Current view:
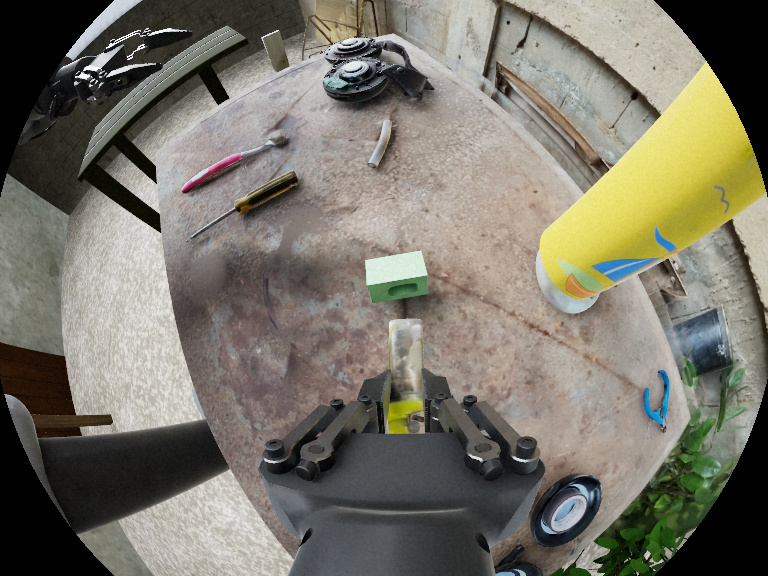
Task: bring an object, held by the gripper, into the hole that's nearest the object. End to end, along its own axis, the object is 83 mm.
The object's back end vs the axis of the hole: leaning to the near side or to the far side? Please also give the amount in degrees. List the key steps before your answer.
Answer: Leading end at (405, 321)
50 mm back along its center line: (407, 387)
If it were straight, that would be at (414, 385)
The difference has a component of 1.4 px to the far side
At about 0.49 px/mm, that's 1.4 / 0.49 = 2.9 mm
Its back end leans asin(2.9 / 50) = 3° that way, so its leading end points to the near side
Answer: Far side, 3°

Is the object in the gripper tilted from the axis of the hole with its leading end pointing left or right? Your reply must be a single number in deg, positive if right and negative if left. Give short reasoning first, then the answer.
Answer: Leading end at (405, 321)
50 mm back along its center line: (407, 387)
If it were straight, that would be at (414, 385)
The difference has a component of 7.9 px left
At about 1.53 px/mm, that's 7.9 / 1.53 = 5.2 mm
Its back end leans asin(5.2 / 50) = 6° that way, so its leading end points right
Answer: 6

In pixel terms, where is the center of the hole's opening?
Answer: (403, 289)

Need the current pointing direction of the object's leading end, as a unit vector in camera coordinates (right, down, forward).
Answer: [0.01, -0.81, 0.59]

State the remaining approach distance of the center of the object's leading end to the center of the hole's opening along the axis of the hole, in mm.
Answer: 30.5 mm

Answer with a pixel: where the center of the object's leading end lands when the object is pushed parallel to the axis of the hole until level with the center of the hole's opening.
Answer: (400, 290)
